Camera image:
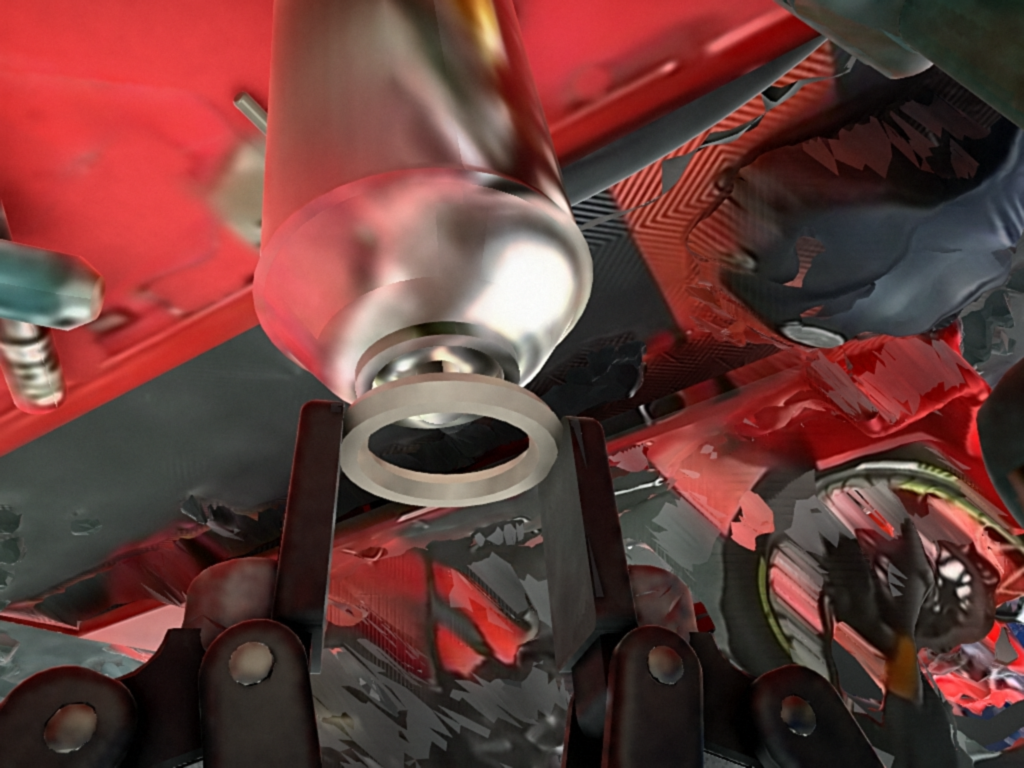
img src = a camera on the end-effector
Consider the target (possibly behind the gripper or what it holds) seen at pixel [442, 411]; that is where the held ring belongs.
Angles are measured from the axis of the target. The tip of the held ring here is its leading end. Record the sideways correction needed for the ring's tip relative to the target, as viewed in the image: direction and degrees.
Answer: Left, 5.7°
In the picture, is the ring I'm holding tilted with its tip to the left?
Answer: No
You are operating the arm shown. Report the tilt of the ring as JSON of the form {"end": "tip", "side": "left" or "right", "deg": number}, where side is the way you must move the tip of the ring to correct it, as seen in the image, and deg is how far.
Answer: {"end": "tip", "side": "left", "deg": 5.7}
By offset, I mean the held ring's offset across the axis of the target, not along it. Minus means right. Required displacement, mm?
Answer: 0.8 mm
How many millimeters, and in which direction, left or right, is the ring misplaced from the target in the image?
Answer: 0.8 mm, right
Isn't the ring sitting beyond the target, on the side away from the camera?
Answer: Yes
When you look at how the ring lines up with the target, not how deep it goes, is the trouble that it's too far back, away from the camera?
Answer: Yes
